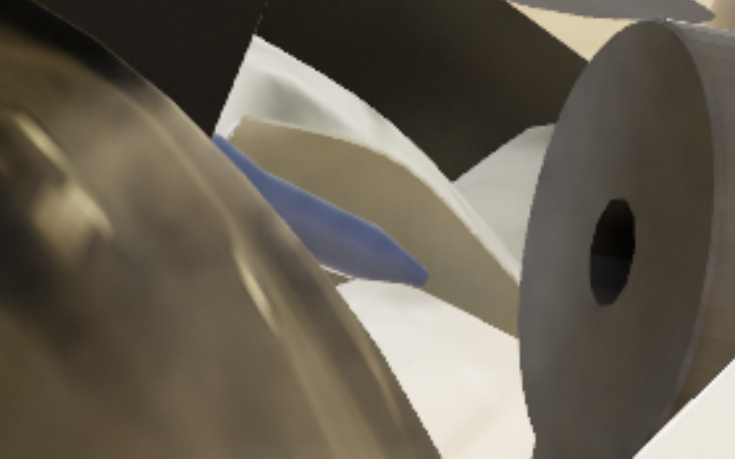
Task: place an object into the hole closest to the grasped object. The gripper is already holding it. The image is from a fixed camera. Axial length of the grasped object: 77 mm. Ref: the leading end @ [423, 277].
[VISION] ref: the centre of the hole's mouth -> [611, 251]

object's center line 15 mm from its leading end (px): [301, 224]
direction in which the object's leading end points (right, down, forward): [0.80, 0.38, 0.46]
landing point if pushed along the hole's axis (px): [616, 308]
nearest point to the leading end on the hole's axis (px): [419, 221]

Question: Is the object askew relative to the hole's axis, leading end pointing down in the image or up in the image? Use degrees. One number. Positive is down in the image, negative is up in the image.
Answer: 13

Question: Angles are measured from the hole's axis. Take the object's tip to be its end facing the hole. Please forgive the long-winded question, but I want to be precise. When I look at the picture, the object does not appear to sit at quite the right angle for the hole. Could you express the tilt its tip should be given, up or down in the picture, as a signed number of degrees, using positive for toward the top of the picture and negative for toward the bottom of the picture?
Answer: +13°

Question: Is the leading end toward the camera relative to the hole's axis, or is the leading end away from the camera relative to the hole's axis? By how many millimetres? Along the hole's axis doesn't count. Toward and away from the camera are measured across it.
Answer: toward, 3.5 mm

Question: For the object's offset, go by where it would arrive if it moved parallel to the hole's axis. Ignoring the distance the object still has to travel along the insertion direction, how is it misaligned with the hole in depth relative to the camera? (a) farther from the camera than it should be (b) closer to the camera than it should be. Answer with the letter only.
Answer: b

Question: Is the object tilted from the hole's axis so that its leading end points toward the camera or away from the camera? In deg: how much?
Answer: away, 7°
